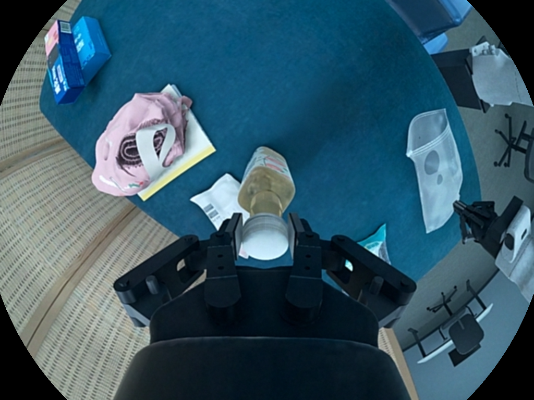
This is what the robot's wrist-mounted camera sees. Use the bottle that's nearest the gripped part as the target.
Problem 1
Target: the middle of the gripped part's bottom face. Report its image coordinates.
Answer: (265, 229)

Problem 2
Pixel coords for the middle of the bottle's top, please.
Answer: (266, 214)

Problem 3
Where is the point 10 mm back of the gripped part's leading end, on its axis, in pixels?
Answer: (265, 238)

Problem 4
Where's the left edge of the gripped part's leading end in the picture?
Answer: (242, 229)

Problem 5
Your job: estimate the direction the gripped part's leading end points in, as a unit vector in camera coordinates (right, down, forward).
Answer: [0.00, -0.58, 0.82]

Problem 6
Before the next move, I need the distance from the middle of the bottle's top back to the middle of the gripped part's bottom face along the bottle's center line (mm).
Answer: 28.8 mm

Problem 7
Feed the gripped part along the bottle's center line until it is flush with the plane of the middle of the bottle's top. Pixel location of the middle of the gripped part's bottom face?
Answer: (265, 213)

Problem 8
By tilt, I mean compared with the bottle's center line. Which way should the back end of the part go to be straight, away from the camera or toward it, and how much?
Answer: Toward the camera, 9.6 degrees.
